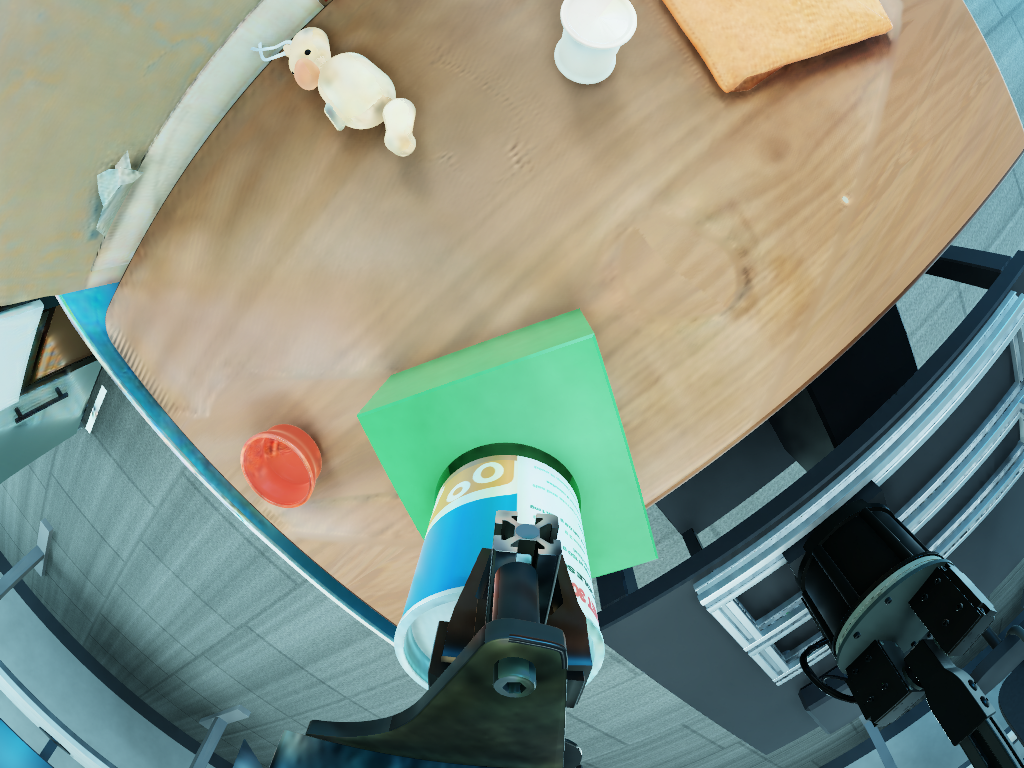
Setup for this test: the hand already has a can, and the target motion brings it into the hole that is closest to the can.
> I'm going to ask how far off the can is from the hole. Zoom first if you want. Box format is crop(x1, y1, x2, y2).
crop(380, 340, 630, 590)
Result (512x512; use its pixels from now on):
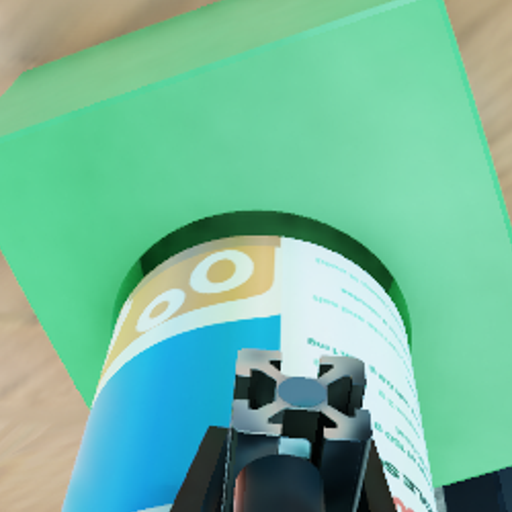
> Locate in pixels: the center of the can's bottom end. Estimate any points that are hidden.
[260, 363]
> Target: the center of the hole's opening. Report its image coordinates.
[260, 343]
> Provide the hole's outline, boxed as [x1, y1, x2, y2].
[112, 210, 411, 455]
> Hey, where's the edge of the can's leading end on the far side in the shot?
[251, 471]
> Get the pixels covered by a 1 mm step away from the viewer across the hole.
3.8
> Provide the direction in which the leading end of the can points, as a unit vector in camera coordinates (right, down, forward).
[0.02, -0.33, 0.94]
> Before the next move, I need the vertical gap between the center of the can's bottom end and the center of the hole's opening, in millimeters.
1
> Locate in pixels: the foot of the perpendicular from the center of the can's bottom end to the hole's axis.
[260, 347]
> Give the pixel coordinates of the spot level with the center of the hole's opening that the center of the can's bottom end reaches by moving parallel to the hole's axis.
[260, 359]
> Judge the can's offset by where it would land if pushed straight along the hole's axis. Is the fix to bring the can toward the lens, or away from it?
Toward the lens, 4 mm.
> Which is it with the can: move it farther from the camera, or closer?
Move it closer to the camera, 4 mm.
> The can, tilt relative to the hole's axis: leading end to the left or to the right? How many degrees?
1 degree left
